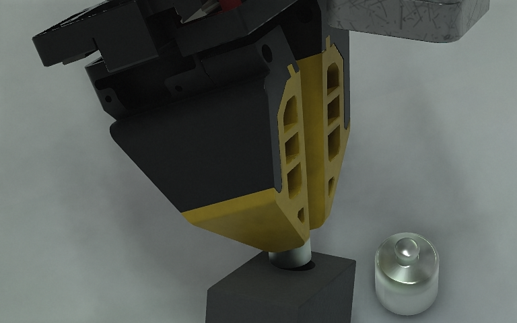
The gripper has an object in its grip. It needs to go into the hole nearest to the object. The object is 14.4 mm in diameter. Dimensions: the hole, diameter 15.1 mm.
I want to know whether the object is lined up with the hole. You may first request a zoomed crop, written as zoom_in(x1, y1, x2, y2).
zoom_in(220, 220, 320, 320)
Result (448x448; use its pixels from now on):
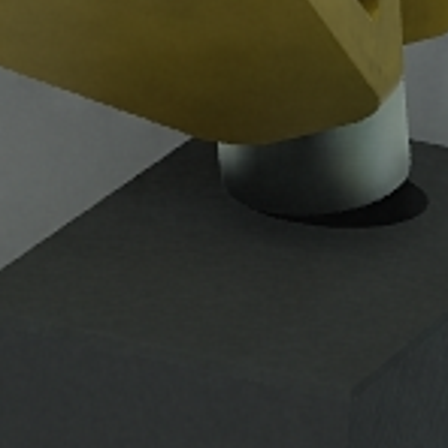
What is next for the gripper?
Swing the object's back end 9° right and 5° farther from the camera, pivoting on its leading end. Move the object 1.1 mm right and 2.6 mm farther from the camera. Then guide it straight in.
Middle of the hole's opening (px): (330, 194)
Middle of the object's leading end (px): (316, 179)
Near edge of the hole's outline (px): (327, 227)
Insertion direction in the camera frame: [-0.07, 0.96, 0.26]
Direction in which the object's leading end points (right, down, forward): [0.09, 0.94, 0.34]
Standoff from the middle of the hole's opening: 2.0 mm
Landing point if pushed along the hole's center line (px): (314, 204)
